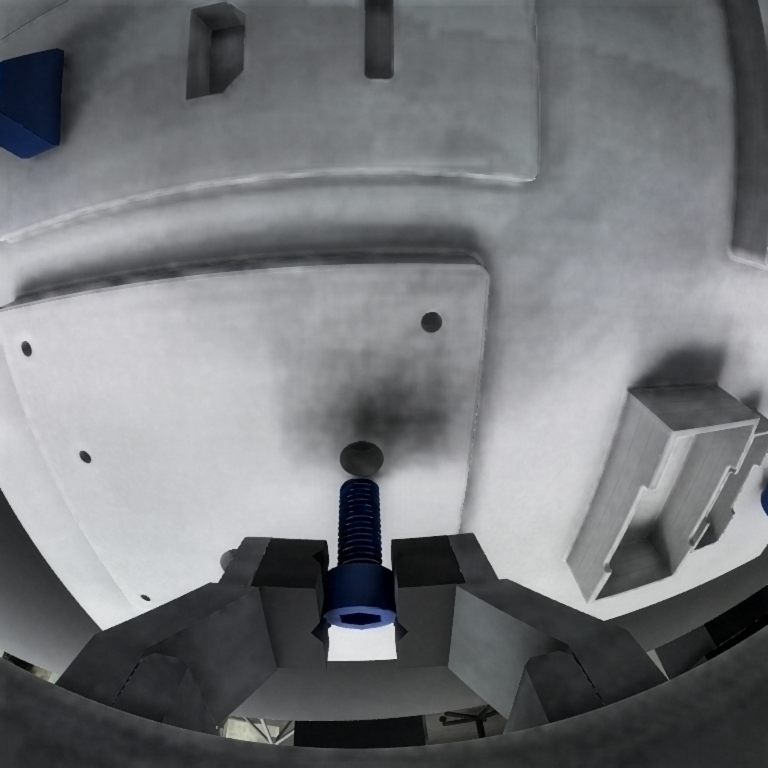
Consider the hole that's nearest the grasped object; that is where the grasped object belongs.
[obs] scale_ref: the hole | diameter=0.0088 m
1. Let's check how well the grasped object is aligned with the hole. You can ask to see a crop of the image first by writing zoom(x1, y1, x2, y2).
zoom(240, 400, 490, 650)
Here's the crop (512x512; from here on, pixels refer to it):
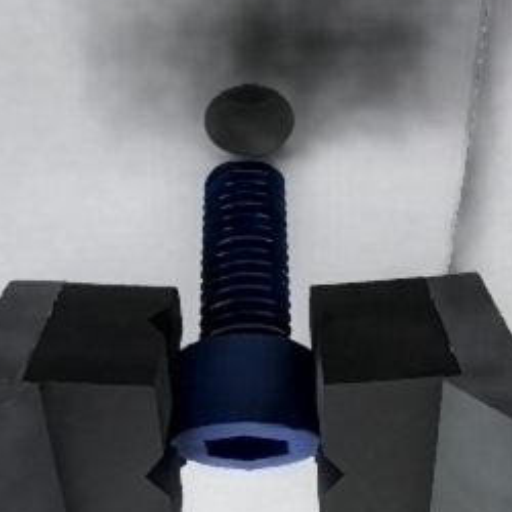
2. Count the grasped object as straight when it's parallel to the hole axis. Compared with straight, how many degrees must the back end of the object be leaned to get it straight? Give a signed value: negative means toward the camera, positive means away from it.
-11°
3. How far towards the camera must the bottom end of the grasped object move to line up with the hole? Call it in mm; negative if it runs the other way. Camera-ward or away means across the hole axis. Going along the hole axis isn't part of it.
4.8
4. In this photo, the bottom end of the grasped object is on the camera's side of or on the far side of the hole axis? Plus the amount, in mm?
far side, 4.8 mm
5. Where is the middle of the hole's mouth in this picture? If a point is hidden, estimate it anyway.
[249, 122]
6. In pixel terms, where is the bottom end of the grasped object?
[244, 181]
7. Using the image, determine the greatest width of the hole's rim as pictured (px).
88 px
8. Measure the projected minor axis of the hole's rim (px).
69 px
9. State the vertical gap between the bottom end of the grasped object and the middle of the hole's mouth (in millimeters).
3.6 mm
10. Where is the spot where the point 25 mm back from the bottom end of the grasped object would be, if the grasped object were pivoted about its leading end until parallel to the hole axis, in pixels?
[249, 386]
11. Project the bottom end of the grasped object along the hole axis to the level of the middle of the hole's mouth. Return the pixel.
[244, 158]
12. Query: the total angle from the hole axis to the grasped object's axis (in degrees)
11°
